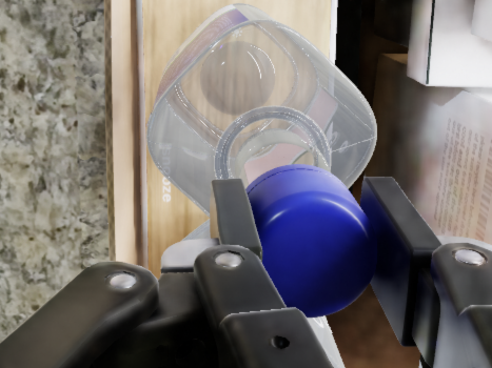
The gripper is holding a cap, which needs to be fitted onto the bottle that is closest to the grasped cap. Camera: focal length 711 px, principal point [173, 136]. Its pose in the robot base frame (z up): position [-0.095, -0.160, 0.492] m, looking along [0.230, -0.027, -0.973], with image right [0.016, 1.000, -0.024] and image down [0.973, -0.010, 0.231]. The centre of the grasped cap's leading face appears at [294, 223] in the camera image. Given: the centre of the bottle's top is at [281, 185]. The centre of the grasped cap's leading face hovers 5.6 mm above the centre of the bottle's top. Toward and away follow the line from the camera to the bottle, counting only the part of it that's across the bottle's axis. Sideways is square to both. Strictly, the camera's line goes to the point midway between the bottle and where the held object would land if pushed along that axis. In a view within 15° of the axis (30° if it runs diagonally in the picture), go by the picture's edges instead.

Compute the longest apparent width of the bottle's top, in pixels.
102

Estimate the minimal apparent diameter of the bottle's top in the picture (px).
95

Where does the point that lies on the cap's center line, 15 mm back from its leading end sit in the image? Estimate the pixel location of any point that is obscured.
[306, 248]

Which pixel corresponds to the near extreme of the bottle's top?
[262, 139]

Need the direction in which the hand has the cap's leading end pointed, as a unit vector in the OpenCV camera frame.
[-0.01, -0.26, 0.97]

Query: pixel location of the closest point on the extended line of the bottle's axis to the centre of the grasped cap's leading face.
[284, 192]

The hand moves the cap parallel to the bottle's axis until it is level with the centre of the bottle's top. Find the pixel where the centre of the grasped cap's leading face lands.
[291, 215]

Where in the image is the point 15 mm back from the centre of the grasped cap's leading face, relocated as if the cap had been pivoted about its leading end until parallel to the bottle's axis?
[304, 246]

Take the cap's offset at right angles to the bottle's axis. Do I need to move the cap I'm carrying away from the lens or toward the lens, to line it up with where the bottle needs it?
I need to move it toward the lens.

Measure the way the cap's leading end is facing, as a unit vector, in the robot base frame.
[-0.03, -0.03, -1.00]

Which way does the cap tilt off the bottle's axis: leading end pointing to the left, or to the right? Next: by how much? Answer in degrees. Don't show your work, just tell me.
1° left

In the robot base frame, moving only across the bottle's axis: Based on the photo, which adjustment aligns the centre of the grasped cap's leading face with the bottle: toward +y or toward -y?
-y

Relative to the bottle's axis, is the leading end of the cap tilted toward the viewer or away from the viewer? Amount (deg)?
2° toward

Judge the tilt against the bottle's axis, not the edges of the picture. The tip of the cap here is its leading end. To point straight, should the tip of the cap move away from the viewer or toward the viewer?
away

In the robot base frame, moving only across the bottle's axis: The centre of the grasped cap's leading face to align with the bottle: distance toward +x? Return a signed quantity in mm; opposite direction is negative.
-8

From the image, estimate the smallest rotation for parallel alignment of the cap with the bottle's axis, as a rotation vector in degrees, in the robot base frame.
[2, -2, 0]

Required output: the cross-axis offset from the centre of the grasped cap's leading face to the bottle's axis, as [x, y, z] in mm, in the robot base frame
[-8.0, -2.6, 0.0]
